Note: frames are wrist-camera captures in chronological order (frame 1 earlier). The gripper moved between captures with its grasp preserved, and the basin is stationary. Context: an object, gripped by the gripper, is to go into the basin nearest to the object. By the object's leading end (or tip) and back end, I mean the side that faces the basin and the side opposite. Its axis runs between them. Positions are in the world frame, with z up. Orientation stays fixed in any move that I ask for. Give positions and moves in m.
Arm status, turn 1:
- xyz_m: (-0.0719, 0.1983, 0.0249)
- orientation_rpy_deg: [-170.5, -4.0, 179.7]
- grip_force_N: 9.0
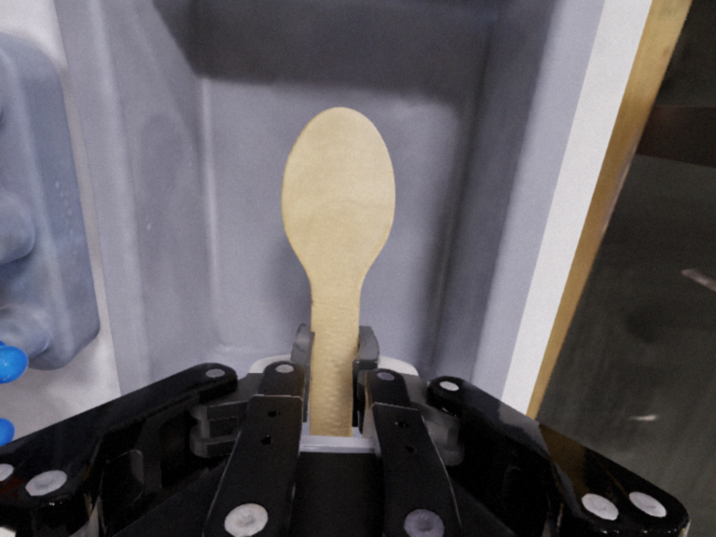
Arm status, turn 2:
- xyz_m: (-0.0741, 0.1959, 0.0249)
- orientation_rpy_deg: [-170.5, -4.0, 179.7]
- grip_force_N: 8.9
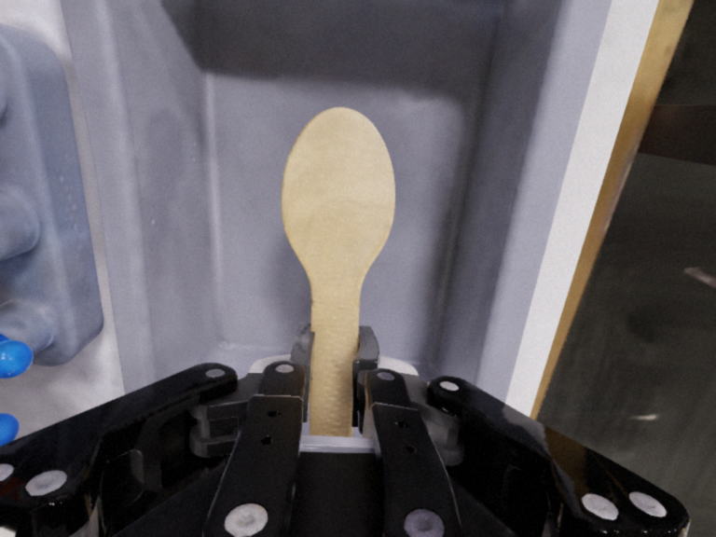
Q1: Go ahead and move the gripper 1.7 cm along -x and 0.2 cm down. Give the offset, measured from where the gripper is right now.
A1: (-0.0170, 0.0000, -0.0020)

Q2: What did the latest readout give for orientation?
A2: [-170.5, -4.0, 179.7]

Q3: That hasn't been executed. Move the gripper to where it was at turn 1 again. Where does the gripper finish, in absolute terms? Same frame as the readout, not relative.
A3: (-0.0719, 0.1983, 0.0249)
